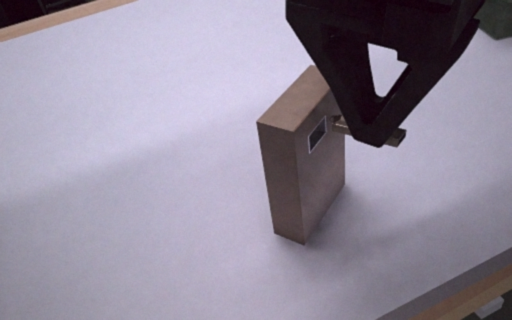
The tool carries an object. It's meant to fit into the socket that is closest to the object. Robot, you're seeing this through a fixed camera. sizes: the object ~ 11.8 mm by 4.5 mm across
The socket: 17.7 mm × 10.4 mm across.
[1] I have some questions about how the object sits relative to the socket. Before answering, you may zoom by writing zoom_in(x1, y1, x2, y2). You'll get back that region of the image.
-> zoom_in(290, 60, 430, 200)
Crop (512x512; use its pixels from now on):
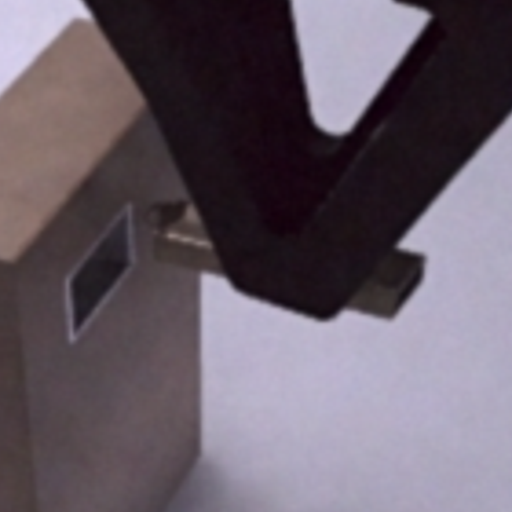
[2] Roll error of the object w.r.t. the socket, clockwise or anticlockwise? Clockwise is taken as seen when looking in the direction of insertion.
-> clockwise
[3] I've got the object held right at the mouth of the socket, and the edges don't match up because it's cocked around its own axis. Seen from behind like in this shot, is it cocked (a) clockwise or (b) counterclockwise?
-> a
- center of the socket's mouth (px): (101, 272)
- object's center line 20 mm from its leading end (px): (281, 256)
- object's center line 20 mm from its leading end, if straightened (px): (282, 257)
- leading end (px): (146, 222)
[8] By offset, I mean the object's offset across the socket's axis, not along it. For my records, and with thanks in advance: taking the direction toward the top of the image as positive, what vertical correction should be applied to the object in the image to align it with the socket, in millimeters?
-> -8 mm
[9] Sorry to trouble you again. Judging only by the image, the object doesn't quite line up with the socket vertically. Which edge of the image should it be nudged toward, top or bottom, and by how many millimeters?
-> Bottom, 8 mm
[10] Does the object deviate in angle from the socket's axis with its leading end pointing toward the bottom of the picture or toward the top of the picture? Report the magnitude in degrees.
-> 0°
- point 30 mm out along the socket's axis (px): (307, 328)
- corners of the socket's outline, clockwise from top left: (128, 207), (130, 265), (73, 338), (69, 279)
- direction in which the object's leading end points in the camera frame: [-0.83, -0.27, 0.49]
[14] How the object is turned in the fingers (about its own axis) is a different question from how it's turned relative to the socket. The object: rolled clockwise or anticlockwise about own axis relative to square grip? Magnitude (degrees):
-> 11° clockwise
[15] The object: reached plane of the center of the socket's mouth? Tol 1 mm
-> no
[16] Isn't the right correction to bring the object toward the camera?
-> Yes
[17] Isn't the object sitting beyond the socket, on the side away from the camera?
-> Yes
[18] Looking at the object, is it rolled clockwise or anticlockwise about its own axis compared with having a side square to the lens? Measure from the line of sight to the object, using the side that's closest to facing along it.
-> anticlockwise
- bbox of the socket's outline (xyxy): [69, 207, 130, 338]
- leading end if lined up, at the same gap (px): (120, 277)
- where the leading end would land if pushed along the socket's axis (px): (127, 217)
